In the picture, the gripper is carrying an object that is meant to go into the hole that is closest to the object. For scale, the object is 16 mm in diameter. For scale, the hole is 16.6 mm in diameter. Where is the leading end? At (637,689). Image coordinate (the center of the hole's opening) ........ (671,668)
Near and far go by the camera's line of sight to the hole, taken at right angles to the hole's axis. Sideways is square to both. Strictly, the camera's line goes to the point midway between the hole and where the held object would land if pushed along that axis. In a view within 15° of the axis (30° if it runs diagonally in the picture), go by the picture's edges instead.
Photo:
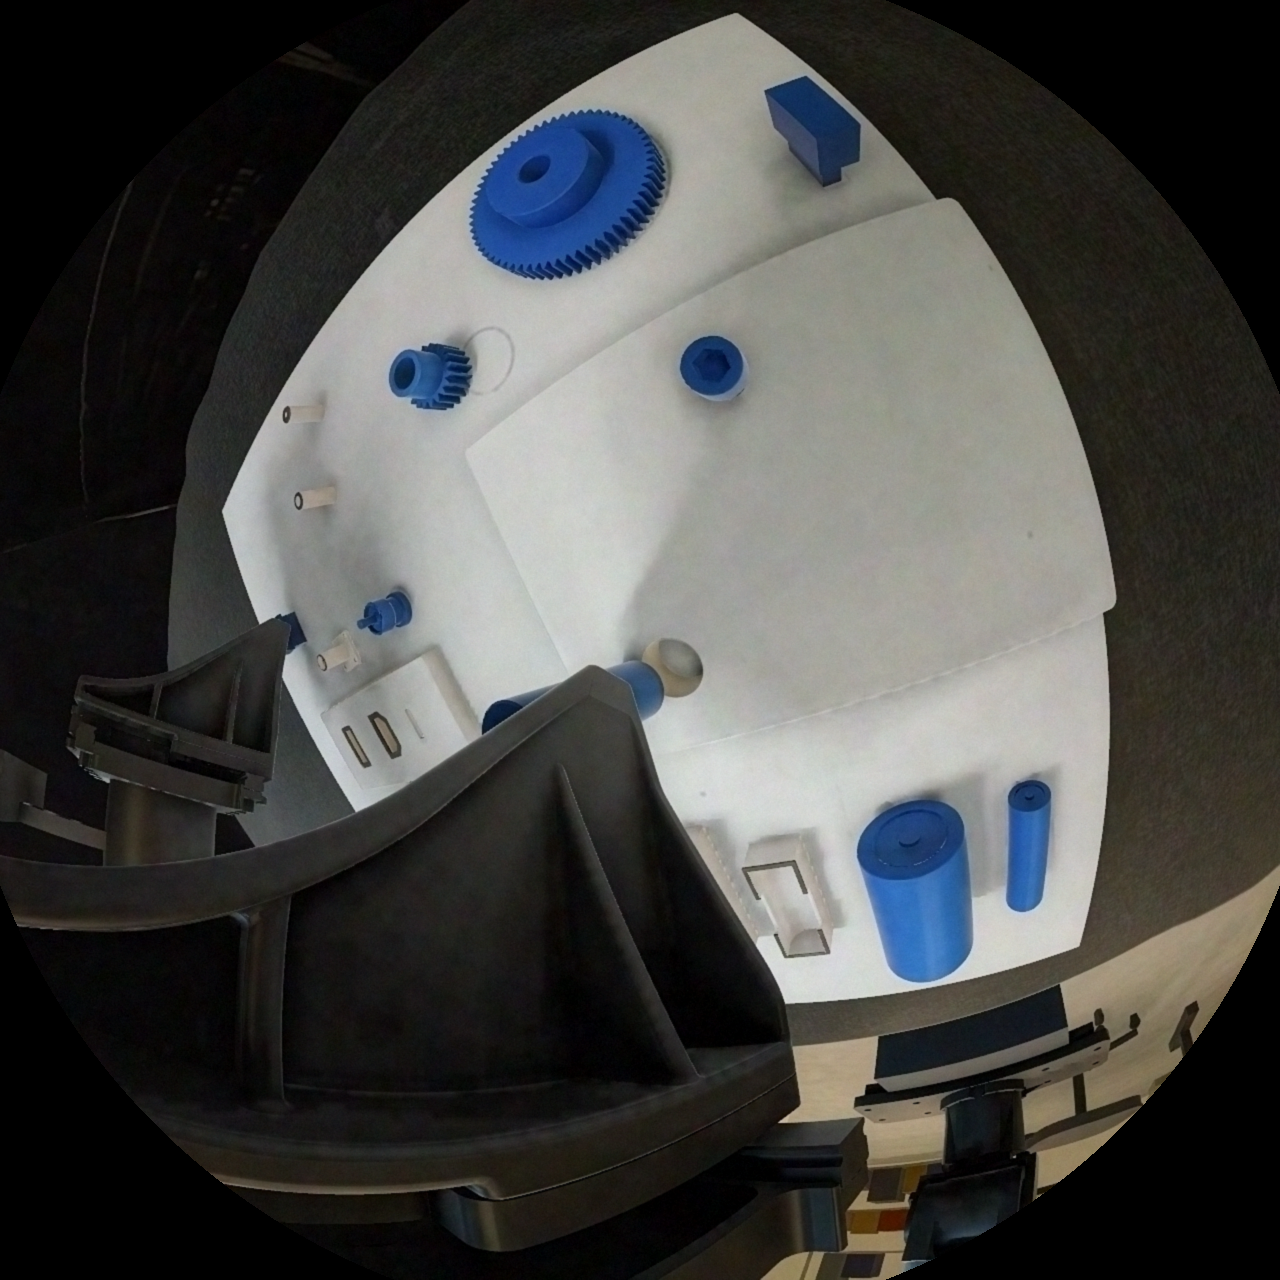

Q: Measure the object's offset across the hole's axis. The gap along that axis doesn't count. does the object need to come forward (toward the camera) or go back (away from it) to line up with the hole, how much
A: forward, 9.5 mm
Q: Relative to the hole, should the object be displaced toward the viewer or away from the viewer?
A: Toward the viewer
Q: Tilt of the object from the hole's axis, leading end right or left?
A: right
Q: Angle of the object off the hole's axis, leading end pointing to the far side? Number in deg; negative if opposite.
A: 6
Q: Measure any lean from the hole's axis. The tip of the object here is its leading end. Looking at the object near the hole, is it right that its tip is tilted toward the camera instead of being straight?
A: No
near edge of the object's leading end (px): (655,669)
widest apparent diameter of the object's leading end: 60 px
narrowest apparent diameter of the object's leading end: 51 px
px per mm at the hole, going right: 3.8
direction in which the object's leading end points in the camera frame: [0.47, -0.11, 0.88]
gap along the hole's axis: 3.6 mm
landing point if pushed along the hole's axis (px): (642,684)
